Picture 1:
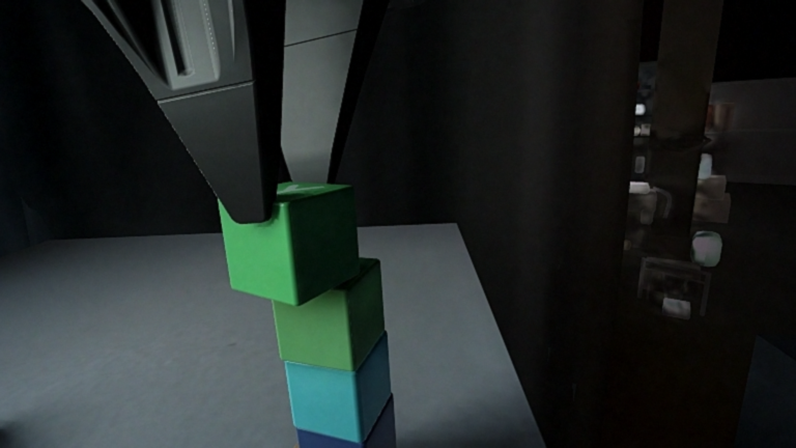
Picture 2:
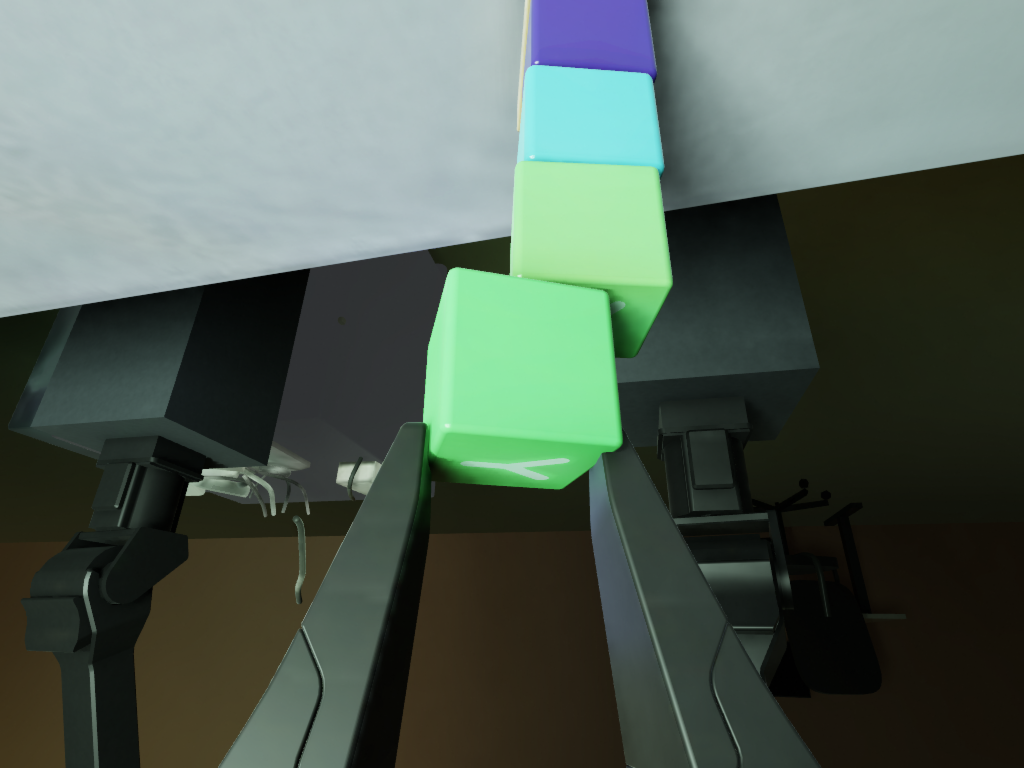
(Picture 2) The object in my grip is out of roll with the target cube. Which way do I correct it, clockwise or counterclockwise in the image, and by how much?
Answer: Counterclockwise, by 12.9°.

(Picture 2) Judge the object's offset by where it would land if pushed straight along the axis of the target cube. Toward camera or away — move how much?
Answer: 4.2 mm away from the camera.

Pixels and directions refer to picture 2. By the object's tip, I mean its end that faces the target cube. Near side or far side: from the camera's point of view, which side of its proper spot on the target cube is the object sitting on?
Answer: Near side

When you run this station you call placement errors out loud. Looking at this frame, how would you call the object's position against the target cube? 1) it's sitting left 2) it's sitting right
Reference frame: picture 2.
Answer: 1

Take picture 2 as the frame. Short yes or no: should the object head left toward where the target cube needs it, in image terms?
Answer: No

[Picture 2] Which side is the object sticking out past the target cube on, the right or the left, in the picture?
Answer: left

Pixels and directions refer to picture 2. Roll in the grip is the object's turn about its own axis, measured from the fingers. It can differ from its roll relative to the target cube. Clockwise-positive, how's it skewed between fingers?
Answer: +13.1°

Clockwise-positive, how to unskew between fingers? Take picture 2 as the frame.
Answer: -13.1°
